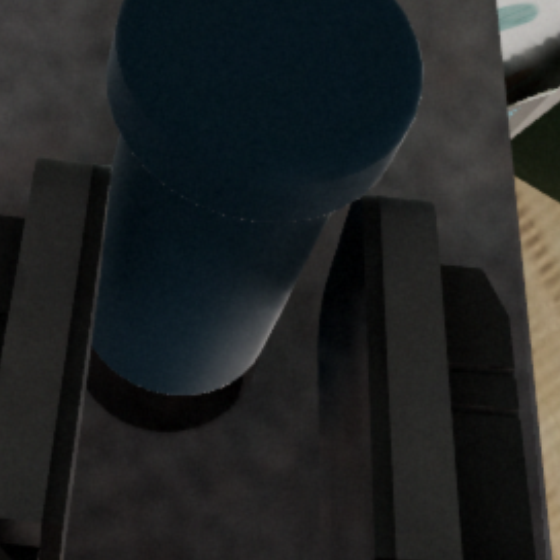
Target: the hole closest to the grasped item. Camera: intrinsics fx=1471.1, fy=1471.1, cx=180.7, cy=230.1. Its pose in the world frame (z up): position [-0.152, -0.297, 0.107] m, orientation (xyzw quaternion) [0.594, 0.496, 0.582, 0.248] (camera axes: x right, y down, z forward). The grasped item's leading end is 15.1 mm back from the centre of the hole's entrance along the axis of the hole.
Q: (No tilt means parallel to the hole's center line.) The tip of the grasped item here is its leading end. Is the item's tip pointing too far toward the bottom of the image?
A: Yes
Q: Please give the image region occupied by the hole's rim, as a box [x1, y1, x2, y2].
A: [71, 244, 260, 431]
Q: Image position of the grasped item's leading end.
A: (174, 309)
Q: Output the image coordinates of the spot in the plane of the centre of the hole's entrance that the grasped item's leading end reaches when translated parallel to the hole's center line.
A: (166, 334)
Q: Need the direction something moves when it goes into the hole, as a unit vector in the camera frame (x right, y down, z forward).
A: [-0.06, 0.25, 0.97]
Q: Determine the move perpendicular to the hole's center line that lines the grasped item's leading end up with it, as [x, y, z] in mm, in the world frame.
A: [0.0, -0.2, 0.2]
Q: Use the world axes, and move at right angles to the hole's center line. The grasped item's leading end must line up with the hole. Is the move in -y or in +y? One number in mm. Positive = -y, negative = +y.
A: 0.2
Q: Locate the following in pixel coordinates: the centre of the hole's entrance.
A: (166, 336)
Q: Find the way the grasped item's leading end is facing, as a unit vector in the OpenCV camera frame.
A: [-0.18, 0.51, 0.84]
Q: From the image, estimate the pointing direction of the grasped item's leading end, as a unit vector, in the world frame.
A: [0.97, -0.12, 0.20]
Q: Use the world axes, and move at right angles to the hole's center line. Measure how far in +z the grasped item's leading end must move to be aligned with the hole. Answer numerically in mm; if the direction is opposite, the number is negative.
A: 0.2
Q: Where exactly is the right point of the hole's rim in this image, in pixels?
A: (261, 337)
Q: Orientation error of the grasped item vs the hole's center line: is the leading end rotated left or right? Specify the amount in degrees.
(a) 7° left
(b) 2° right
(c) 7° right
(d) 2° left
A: a
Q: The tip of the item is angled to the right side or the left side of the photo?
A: It is angled to the left side.
